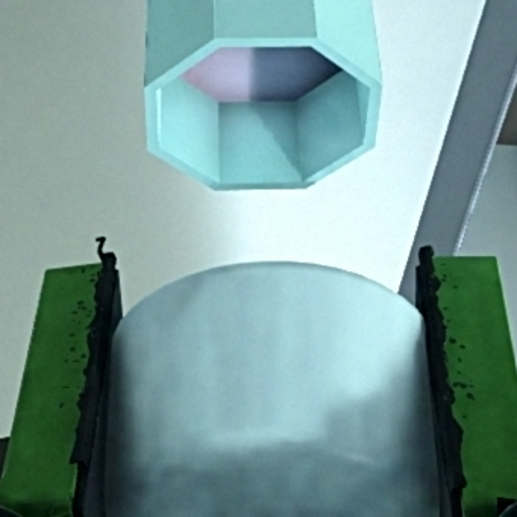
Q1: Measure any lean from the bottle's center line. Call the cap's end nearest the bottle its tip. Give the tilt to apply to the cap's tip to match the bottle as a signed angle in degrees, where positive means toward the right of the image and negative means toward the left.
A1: -2°
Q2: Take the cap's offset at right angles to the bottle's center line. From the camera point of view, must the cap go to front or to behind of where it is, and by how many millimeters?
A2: To front, 8.8 mm
